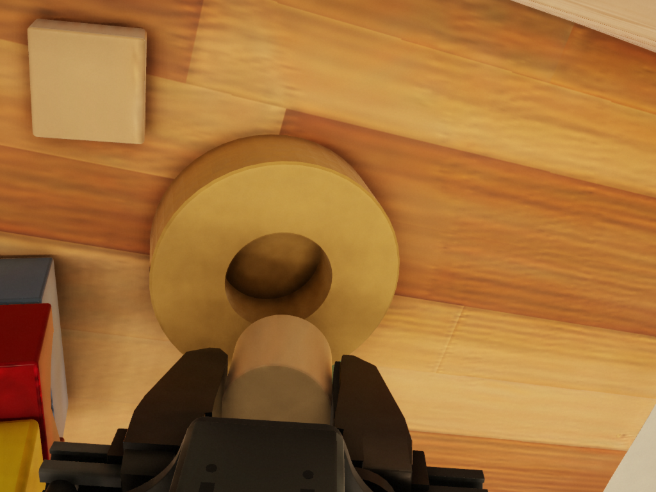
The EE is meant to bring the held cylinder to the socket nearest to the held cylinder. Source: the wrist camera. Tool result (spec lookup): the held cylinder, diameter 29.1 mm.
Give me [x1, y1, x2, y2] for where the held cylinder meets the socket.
[130, 212, 410, 492]
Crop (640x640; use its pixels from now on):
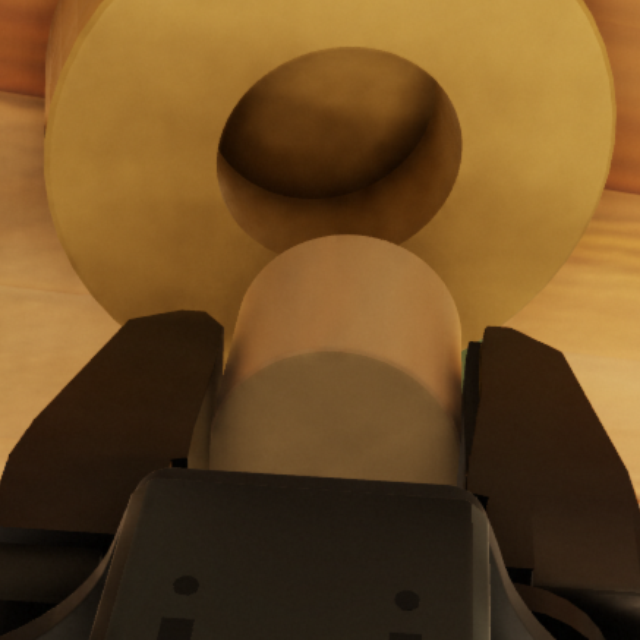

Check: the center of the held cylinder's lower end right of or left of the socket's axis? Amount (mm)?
Left, 5 mm

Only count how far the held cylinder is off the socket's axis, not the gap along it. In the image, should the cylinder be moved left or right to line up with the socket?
Right

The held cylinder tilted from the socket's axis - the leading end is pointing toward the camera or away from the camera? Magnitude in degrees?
Away, 9°

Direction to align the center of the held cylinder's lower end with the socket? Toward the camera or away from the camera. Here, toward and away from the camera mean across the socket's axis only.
Toward

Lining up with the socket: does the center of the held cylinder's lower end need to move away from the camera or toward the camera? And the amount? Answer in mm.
Toward, 16 mm

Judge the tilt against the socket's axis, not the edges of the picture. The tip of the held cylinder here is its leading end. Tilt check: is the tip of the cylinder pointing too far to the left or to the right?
right

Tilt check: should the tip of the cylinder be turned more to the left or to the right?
left

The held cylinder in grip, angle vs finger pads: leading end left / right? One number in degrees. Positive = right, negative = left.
0

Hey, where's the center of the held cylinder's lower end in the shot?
(349, 333)

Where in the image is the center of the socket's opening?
(341, 158)

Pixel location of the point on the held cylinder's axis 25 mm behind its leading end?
(336, 441)

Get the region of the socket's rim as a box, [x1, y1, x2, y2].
[217, 46, 461, 263]

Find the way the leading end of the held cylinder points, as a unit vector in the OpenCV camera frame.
[0.00, -0.35, 0.94]

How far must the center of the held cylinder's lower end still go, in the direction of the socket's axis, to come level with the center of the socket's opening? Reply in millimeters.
16 mm

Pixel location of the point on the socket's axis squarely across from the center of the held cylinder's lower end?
(361, 221)

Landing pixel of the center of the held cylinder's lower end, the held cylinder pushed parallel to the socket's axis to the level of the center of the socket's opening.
(330, 265)

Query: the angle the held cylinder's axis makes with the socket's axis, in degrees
14°
